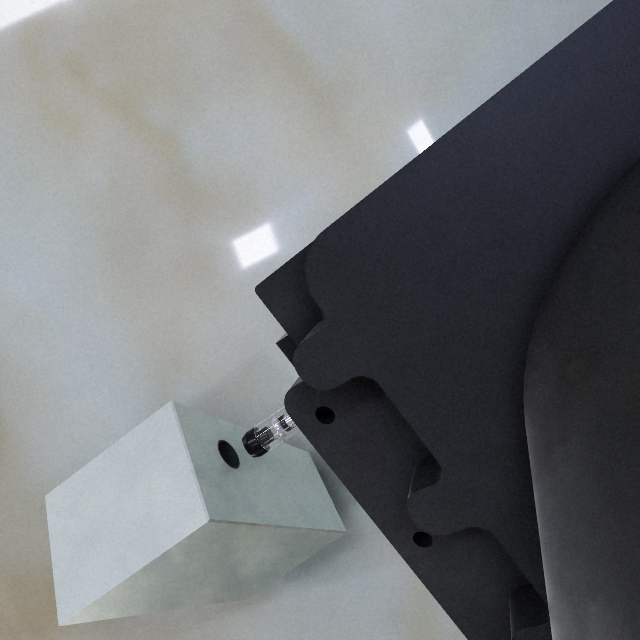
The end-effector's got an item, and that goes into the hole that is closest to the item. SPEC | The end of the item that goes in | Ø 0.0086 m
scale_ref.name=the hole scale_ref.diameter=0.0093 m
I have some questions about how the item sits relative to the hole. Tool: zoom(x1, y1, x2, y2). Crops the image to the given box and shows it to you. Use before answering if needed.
zoom(190, 400, 310, 520)
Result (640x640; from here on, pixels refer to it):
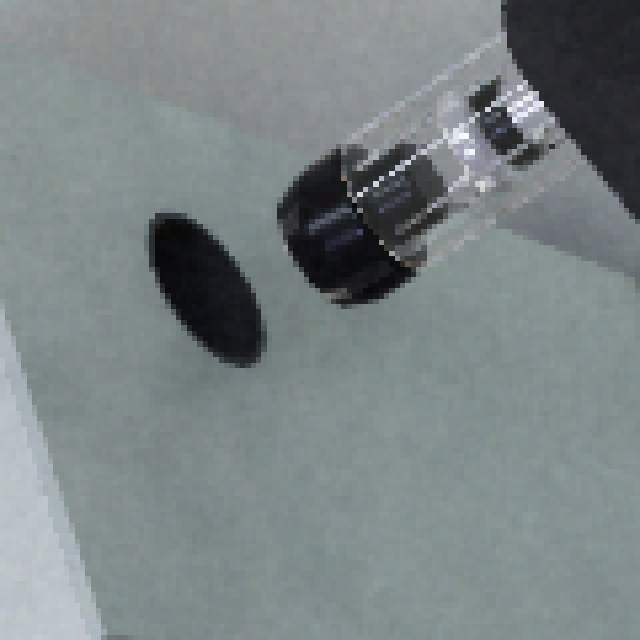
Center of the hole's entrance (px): x=206, y=288
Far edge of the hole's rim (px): x=235, y=268
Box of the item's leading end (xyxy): [269, 189, 358, 317]
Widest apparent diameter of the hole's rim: 161 px
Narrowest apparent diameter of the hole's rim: 72 px
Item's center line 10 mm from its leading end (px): x=455, y=157
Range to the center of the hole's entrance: 15.6 cm
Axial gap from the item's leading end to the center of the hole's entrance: 7 mm
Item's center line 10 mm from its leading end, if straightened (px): x=451, y=154
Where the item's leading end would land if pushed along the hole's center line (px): x=215, y=324
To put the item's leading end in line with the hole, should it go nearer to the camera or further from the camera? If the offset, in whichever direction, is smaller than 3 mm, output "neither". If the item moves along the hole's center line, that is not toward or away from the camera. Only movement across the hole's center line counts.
neither
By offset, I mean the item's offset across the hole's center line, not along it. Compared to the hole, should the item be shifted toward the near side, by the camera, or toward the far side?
Toward the far side, 2 mm.
